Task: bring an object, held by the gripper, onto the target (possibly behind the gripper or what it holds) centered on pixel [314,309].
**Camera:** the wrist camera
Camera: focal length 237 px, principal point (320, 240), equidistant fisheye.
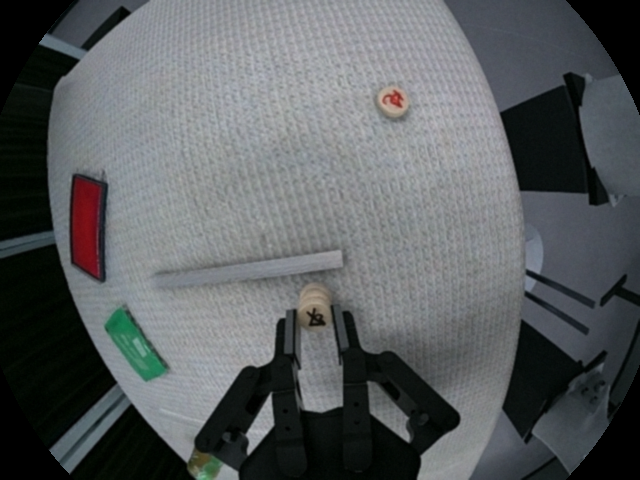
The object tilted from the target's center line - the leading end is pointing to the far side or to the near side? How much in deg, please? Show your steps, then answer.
Leading end at (314, 311)
10 mm back along its center line: (314, 317)
If it were straight, that would be at (313, 317)
The difference has a component of 0.2 px to the near side
At about 1.25 px/mm, that's 0.2 / 1.25 = 0.2 mm
Its rear end leans asin(0.2 / 10) = 1° that way, so its leading end points to the far side
Final answer: far side, 1 degree

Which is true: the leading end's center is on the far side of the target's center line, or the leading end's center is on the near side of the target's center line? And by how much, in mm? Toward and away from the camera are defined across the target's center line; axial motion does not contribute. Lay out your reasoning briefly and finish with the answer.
Leading end at (314, 311), target at (314, 309)
Gap along the axis ≈ 2.3 mm
Pushed straight on, it lands at (314, 309)
Its miss has a component of 0.3 px to the far side
Scale that way ≈ 1.2 px/mm
Offset = 0.3 / 1.2 = 0.2 mm
Final answer: far side, 0.2 mm

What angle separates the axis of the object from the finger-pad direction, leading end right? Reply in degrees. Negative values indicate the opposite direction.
0

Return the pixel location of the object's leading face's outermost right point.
(330, 313)

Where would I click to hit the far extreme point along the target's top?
(312, 322)

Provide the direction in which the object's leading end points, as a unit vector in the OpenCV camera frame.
[-0.03, -0.17, 0.98]
